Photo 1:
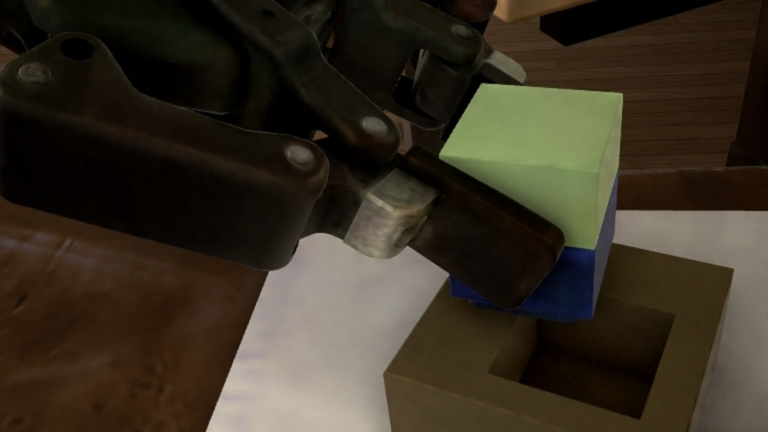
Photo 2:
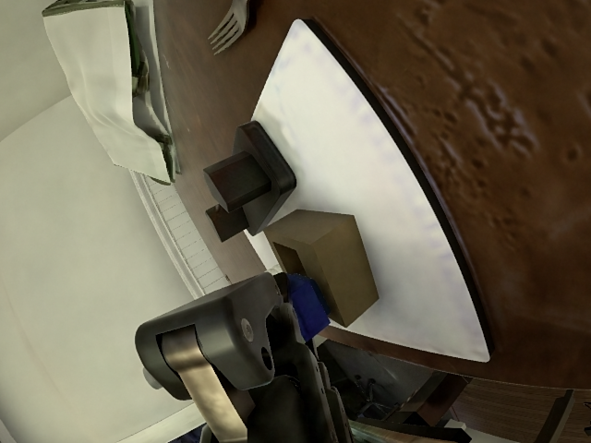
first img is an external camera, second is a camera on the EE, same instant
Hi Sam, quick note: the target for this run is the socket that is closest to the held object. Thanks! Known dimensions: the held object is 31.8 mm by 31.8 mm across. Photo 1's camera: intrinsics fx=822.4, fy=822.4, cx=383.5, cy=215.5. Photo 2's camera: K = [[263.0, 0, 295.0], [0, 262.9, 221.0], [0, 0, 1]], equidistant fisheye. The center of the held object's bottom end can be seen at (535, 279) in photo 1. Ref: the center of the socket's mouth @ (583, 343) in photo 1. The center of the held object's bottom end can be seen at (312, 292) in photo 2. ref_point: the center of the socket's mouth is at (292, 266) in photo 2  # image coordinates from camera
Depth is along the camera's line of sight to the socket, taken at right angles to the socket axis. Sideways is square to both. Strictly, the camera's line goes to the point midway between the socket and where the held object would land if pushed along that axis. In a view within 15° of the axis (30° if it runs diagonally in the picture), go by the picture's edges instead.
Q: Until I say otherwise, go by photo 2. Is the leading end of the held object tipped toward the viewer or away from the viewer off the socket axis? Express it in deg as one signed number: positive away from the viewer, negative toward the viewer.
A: 1
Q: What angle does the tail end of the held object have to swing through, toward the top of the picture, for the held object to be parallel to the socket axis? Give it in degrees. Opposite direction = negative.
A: 1
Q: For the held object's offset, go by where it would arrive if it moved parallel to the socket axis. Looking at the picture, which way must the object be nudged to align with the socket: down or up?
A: Up
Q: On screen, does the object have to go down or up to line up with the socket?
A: Up
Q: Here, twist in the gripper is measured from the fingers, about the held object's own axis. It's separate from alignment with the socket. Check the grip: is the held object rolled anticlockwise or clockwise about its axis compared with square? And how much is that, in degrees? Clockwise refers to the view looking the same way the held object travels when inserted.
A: anticlockwise, 6°
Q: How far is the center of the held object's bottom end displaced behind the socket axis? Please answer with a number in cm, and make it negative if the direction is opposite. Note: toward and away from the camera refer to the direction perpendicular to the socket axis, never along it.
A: -0.61
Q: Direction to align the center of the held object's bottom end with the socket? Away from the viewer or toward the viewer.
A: away
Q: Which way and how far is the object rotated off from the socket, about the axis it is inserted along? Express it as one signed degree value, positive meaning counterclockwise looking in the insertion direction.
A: +7°
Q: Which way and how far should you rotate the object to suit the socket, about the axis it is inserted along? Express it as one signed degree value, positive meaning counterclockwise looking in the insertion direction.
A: -7°
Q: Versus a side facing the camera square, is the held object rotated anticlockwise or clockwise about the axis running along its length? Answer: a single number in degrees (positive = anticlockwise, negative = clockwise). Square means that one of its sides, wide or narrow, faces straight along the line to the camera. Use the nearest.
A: -29
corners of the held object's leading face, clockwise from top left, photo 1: (495, 238), (601, 253), (581, 326), (465, 306)
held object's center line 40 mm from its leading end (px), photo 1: (534, 134)
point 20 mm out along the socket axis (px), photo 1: (587, 273)
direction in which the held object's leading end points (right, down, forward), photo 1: [0.11, 0.81, 0.58]
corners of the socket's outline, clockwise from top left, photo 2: (272, 241), (295, 250), (314, 292), (290, 278)
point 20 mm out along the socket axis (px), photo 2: (267, 282)
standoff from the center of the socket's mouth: 0.14 cm
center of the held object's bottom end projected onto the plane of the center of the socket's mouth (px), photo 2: (314, 291)
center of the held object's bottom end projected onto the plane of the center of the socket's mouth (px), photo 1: (535, 283)
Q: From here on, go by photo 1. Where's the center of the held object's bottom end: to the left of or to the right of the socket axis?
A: left
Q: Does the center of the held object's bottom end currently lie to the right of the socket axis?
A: no
